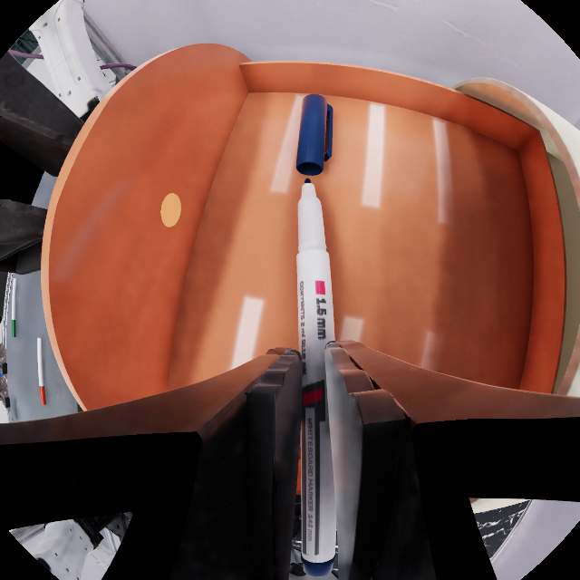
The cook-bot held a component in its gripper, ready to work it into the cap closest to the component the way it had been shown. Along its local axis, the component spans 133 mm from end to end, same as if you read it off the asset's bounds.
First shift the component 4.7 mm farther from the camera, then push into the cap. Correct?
Not yet. Swing the component's rear end 7 degrees left and 14 degrees farther from the camera, pivoting on its leading end. Then make that move, and guide it straight in.
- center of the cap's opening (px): (309, 169)
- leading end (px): (307, 178)
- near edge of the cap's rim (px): (310, 162)
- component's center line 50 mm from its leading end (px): (315, 311)
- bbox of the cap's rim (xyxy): [297, 162, 321, 175]
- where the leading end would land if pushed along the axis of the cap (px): (308, 162)
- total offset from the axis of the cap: 4.7 mm
